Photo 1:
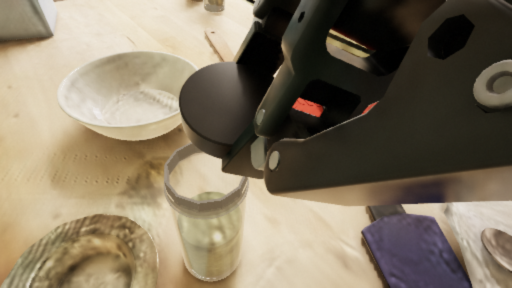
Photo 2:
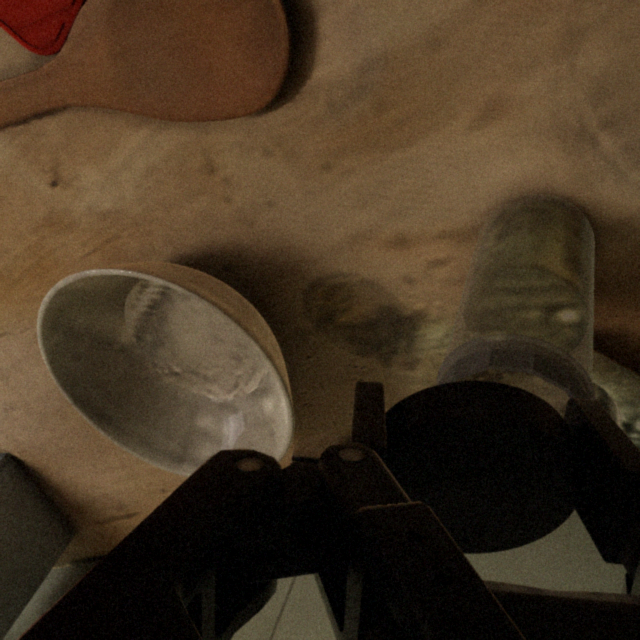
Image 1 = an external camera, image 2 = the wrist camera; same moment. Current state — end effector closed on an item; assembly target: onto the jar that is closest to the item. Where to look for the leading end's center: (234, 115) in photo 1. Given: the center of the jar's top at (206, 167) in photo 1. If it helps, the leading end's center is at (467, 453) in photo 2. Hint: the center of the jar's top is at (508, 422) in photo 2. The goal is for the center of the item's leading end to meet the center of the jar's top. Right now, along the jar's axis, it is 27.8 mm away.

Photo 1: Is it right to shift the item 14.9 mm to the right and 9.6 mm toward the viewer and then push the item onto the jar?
No. That move goes the wrong way. Tilt the item's tail end 13 deg away from the viewer, pivoting on its leading end. Shift the item 14.9 mm to the left and 9.6 mm toward the viewer. Then guide it straight on.
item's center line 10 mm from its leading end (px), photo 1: (235, 102)
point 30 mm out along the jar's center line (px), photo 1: (202, 126)
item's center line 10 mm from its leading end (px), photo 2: (471, 485)
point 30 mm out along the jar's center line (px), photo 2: (497, 504)
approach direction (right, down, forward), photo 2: [0.31, -0.60, 0.74]
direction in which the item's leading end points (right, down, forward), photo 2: [0.09, -0.60, 0.79]
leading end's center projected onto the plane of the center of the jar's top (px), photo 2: (481, 380)
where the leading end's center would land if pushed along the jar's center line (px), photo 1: (233, 153)

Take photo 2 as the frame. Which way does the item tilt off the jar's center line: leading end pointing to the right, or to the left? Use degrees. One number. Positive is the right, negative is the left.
-13

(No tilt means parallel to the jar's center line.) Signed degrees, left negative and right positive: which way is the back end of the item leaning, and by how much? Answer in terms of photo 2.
+13°
